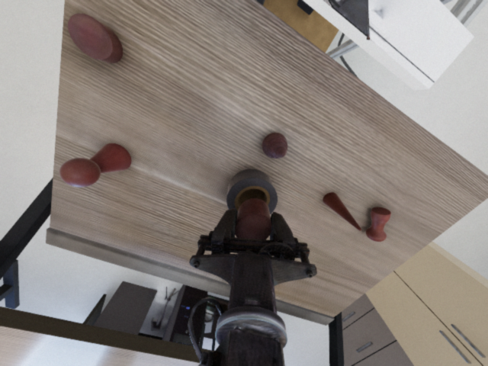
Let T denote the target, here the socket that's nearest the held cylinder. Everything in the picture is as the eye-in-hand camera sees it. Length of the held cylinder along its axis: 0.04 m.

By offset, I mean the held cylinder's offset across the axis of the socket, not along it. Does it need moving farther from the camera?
No.
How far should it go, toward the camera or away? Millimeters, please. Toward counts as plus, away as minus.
+4.6 mm
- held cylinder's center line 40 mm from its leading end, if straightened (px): (256, 233)
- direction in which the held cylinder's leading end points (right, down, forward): [0.05, -0.31, 0.95]
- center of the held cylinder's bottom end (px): (253, 211)
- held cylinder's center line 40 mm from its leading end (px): (253, 229)
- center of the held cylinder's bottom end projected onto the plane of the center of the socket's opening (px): (252, 204)
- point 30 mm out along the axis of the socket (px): (254, 214)
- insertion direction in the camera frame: [-0.03, -0.42, 0.91]
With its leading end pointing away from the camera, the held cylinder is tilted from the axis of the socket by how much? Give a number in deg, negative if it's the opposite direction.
8
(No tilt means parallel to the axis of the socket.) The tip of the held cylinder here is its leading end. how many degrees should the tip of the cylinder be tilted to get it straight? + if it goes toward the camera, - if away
+8°
